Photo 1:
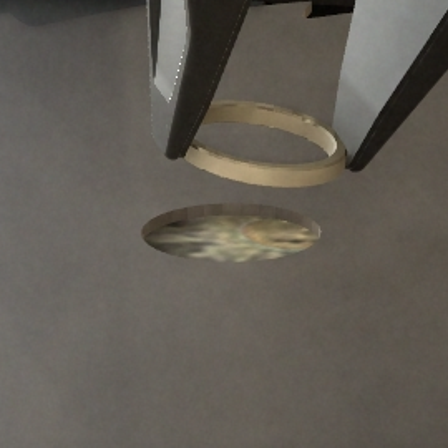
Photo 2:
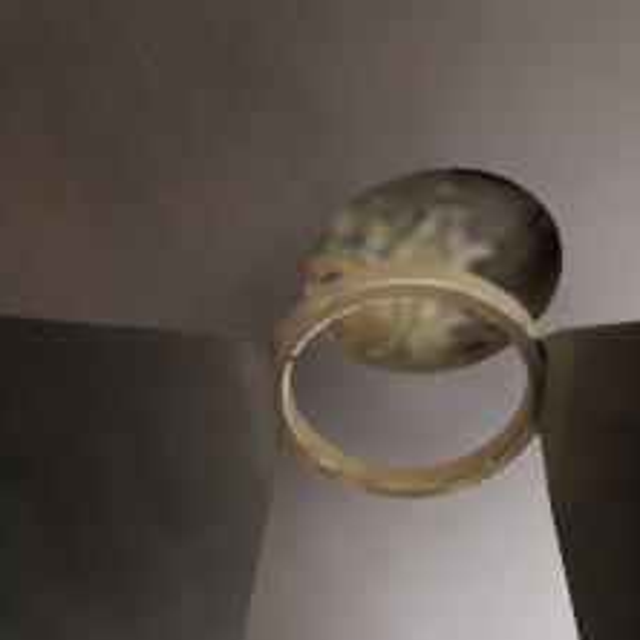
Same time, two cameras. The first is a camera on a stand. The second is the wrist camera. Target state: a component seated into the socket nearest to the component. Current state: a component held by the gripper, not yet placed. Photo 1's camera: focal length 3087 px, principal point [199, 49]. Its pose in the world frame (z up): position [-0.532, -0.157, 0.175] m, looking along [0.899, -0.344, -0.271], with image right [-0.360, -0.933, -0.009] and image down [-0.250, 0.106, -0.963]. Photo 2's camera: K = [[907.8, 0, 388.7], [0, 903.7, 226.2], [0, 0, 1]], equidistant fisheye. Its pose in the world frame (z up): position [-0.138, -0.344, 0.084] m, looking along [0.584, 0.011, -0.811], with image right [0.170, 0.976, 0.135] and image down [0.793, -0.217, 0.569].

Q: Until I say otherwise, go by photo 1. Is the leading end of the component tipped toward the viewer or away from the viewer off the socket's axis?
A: Away
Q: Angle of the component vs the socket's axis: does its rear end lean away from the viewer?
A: No
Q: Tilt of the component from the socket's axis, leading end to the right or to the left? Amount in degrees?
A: Left, 9 degrees
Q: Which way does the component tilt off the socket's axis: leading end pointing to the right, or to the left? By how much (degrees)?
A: Left, 9 degrees
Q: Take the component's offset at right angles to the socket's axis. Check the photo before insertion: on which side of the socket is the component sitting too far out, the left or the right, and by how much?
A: The right, 4.5 mm
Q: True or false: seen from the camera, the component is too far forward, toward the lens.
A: False
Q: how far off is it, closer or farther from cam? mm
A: farther, 4.3 mm
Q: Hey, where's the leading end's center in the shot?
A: [256, 151]
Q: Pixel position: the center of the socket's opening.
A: [230, 231]
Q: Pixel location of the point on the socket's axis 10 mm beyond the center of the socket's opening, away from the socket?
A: [230, 175]
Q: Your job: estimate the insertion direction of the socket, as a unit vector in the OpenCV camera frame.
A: [0.01, 0.96, 0.27]
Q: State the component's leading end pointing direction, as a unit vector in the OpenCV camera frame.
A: [-0.15, 0.93, 0.33]
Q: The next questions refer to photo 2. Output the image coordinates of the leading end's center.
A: [408, 381]
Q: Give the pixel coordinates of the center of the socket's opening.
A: [436, 280]
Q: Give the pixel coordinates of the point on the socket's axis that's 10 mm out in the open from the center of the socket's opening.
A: [453, 336]
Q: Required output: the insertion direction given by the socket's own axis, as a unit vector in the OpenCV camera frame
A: [-0.14, -0.57, 0.81]
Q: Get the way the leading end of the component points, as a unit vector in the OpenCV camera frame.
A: [0.01, -0.49, 0.87]
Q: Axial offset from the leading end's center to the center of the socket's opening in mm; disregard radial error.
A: 12.8 mm
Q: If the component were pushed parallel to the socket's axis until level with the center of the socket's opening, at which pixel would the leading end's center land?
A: [391, 305]
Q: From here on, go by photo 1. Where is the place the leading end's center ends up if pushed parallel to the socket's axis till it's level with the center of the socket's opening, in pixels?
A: [257, 223]
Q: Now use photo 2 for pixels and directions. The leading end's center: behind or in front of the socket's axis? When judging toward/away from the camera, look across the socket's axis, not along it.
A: Behind
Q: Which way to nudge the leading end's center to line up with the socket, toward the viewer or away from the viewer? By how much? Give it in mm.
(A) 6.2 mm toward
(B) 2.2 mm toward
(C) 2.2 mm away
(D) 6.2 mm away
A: B
